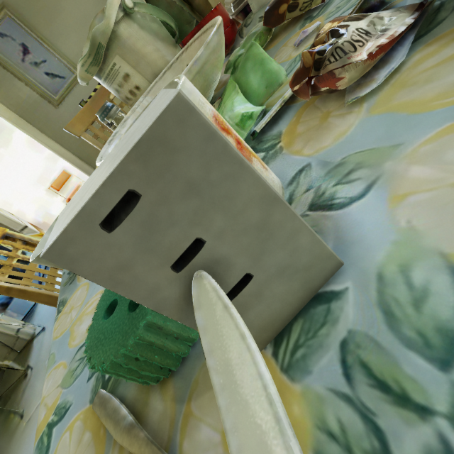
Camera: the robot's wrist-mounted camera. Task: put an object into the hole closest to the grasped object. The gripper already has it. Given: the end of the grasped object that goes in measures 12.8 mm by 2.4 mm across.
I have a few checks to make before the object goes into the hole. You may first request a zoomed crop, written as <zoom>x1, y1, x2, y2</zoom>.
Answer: <zoom>110, 240, 270, 400</zoom>
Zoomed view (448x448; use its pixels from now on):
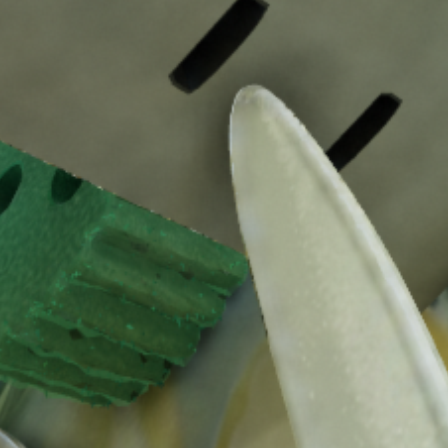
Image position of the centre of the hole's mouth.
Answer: [219, 44]
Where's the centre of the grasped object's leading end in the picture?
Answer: [244, 90]
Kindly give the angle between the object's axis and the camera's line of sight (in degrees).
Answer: 39°
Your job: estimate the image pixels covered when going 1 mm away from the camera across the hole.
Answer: 6.4
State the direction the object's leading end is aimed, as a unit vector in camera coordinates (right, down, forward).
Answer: [-0.32, -0.45, 0.84]
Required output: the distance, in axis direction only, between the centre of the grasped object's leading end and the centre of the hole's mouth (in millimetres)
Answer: 2 mm
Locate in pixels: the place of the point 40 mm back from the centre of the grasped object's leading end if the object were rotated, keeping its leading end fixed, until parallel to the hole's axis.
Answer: [354, 343]
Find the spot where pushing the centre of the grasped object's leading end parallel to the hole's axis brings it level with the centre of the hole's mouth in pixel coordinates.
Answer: [239, 80]
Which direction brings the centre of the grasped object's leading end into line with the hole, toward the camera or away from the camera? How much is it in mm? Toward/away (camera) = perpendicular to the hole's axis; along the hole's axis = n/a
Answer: toward, 7 mm
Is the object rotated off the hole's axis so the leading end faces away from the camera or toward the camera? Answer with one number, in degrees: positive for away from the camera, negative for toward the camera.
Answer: -1
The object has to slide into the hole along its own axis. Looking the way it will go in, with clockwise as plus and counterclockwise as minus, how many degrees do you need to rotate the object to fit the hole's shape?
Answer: -6°
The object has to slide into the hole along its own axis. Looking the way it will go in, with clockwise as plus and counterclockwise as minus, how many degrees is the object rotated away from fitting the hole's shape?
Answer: +6°
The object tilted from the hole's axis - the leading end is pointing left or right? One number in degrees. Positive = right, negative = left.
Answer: +1
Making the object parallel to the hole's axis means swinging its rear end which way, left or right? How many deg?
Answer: right, 1°
